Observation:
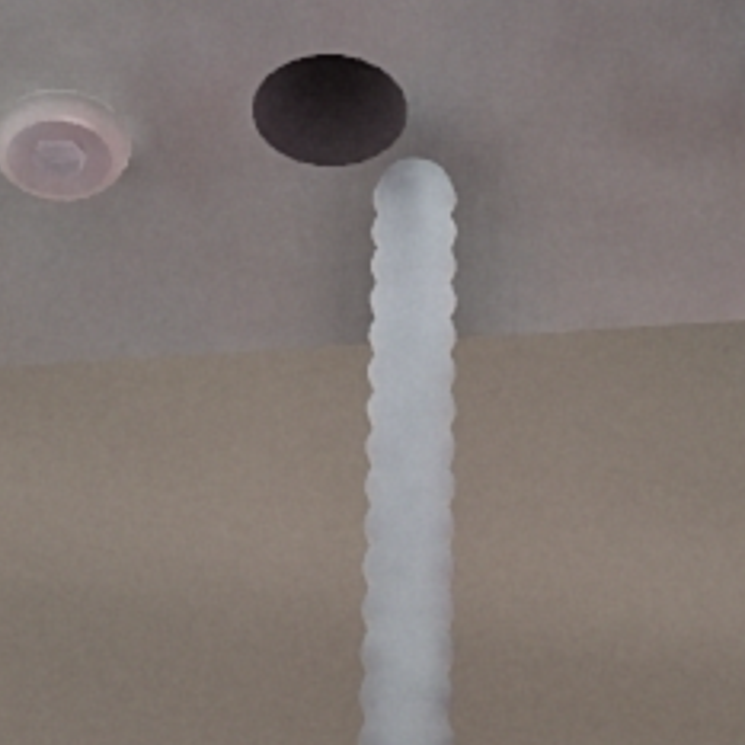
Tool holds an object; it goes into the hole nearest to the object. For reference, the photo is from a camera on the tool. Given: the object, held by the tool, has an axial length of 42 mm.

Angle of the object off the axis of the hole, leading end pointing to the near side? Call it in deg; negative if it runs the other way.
-1
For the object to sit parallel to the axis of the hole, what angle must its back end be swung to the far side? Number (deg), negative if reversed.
+1
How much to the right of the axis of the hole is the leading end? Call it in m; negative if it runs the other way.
+0.003
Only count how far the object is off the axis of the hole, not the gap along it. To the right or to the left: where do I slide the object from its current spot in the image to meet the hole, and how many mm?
To the left, 3 mm
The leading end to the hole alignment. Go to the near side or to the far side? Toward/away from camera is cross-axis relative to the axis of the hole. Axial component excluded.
Near side
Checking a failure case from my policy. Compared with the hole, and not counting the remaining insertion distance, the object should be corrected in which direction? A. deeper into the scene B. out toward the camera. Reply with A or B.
B
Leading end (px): x=414, y=182
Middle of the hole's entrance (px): x=330, y=111
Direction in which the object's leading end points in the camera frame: [-0.01, -0.63, 0.77]
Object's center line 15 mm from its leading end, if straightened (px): x=413, y=476
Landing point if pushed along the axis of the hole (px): x=414, y=154
